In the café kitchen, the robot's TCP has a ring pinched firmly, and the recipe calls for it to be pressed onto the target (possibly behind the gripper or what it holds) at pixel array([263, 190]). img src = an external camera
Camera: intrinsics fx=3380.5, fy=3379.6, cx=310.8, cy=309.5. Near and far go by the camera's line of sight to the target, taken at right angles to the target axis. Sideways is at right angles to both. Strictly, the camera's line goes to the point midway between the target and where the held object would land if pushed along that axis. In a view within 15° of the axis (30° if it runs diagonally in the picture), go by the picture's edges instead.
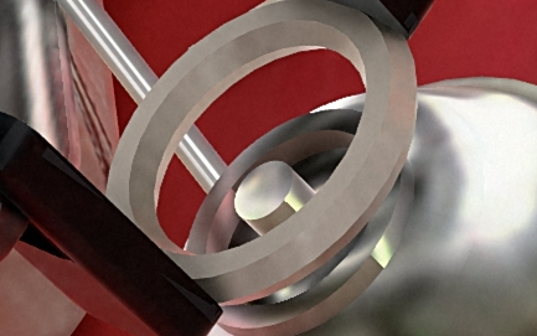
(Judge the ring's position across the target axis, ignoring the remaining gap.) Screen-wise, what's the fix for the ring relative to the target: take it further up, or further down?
Take it further down on the screen.

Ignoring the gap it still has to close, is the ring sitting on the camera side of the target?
Yes

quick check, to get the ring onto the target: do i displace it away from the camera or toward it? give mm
away from the camera, 2.6 mm
